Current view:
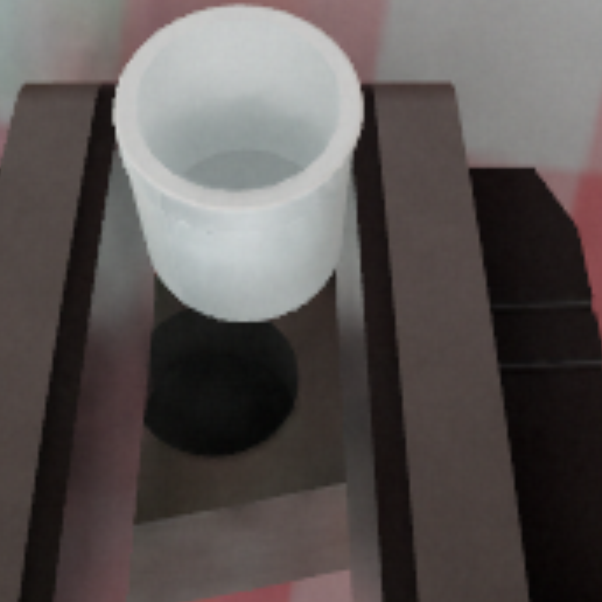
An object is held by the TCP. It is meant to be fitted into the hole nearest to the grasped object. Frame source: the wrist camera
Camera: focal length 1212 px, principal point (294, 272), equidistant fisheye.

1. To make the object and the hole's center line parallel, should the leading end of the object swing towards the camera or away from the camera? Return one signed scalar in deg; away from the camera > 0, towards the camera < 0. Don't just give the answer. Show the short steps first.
Leading end at (245, 237)
10 mm back along its center line: (241, 165)
If it were straight, that would be at (240, 153)
The difference has a component of 11.5 px towards the camera
At about 12.66 px/mm, that's 11.5 / 12.66 = 0.9 mm
Its back end leans asin(0.9 / 10) = 5° that way, so its leading end points away from the camera
Answer: -5

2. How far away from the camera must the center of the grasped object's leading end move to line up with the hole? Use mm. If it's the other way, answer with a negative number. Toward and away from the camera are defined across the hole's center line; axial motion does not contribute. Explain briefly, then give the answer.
Leading end at (245, 237), hole at (214, 378)
Gap along the axis ≈ 27.3 mm
Pushed straight in, it lands at (256, 397)
Its miss has a component of 23.5 px towards the camera
Scale that way ≈ 9.92 px/mm
Offset = 23.5 / 9.92 = 2.4 mm
Answer: 2.4

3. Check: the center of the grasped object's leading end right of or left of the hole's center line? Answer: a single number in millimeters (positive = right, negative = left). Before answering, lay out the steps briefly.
Leading end at (245, 237), hole at (214, 378)
Gap along the axis ≈ 27.3 mm
Pushed straight in, it lands at (256, 397)
Its miss has a component of 39.8 px right
Scale that way ≈ 10.97 px/mm
Offset = 39.8 / 10.97 = 3.6 mm
Answer: 3.6

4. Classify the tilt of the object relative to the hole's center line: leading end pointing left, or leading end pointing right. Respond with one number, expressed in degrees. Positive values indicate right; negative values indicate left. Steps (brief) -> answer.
Leading end at (245, 237)
10 mm back along its center line: (241, 165)
If it were straight, that would be at (240, 153)
The difference has a component of 0.0 px left
At about 15.65 px/mm, that's 0.0 / 15.65 = 0.0 mm
Its back end leans asin(0.0 / 10) = 0° that way
Answer: 0

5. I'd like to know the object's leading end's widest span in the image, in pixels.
195

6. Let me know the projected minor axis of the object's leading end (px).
173

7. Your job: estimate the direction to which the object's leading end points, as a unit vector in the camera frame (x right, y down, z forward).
[-0.01, 0.43, 0.90]

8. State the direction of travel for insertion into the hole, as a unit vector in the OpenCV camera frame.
[0.00, 0.51, 0.86]

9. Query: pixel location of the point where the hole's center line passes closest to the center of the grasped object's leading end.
(192, 214)
